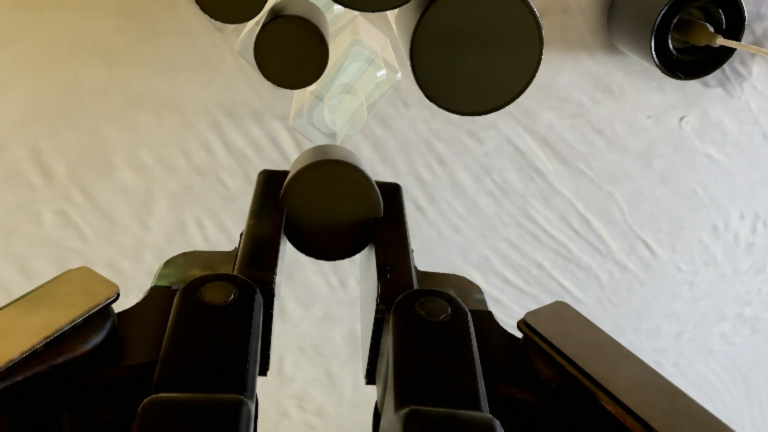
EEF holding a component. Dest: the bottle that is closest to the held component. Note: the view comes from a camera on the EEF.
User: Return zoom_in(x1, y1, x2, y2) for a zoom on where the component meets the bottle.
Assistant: zoom_in(200, 80, 470, 350)
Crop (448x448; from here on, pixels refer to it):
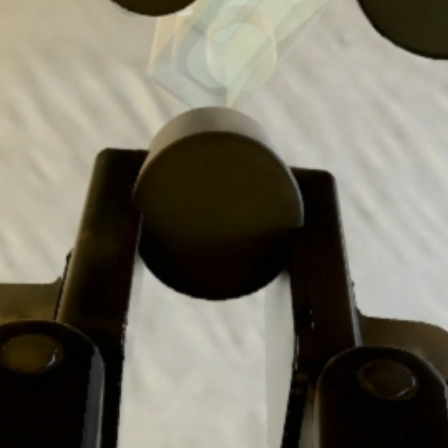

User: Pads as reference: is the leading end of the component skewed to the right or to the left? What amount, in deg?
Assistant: 0°

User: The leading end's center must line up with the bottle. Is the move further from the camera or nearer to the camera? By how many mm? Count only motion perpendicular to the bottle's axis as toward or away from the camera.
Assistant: 0 mm

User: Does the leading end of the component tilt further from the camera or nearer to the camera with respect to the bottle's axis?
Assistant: Further

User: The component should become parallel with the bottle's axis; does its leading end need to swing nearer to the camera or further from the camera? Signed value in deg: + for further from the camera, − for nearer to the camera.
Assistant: -16

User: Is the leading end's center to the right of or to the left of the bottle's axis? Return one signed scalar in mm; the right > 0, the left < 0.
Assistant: -5

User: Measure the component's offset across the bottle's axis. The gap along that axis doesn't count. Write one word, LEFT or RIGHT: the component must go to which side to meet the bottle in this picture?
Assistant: RIGHT

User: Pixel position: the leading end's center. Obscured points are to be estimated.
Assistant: (213, 177)

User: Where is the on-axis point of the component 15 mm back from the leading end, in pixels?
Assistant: (215, 198)

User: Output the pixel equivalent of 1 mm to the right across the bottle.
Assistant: 5.6

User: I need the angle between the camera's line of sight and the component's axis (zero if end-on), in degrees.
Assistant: 10

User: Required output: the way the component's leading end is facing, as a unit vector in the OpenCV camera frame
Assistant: [-0.10, -0.21, 0.97]

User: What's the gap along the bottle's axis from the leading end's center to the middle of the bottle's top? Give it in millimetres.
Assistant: 49 mm

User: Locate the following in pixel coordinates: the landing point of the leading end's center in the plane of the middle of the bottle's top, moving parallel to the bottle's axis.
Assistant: (214, 58)
